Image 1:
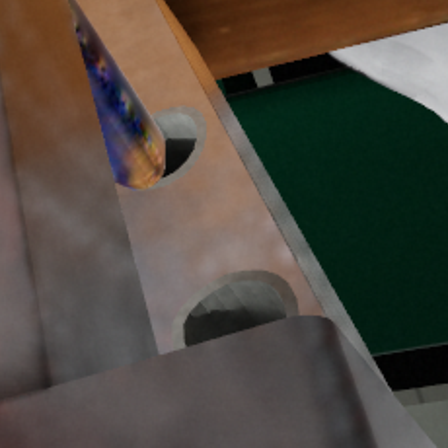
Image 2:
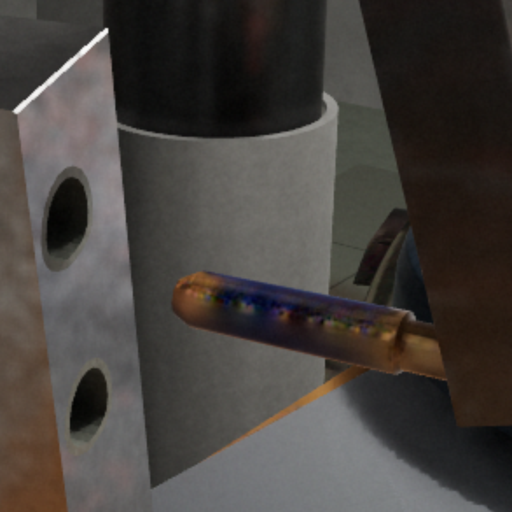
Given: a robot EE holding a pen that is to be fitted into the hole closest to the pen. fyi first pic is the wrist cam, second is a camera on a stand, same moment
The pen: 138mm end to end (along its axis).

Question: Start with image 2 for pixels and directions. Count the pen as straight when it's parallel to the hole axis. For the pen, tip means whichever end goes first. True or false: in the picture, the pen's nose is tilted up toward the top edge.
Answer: True
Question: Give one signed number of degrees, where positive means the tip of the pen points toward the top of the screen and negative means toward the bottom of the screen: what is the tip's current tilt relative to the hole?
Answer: 2
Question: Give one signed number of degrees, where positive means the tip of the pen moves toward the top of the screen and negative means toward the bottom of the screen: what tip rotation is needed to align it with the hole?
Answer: -2
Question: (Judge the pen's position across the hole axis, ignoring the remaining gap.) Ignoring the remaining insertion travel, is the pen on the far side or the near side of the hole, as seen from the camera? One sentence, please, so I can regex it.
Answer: It is on the far side.
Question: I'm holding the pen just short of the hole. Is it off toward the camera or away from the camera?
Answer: It's off away from the camera.
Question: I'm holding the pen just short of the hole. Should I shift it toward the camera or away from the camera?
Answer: I should shift it toward the camera.
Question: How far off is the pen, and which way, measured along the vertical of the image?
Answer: 11 mm toward the bottom
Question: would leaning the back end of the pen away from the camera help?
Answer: yes
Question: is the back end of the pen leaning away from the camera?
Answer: no
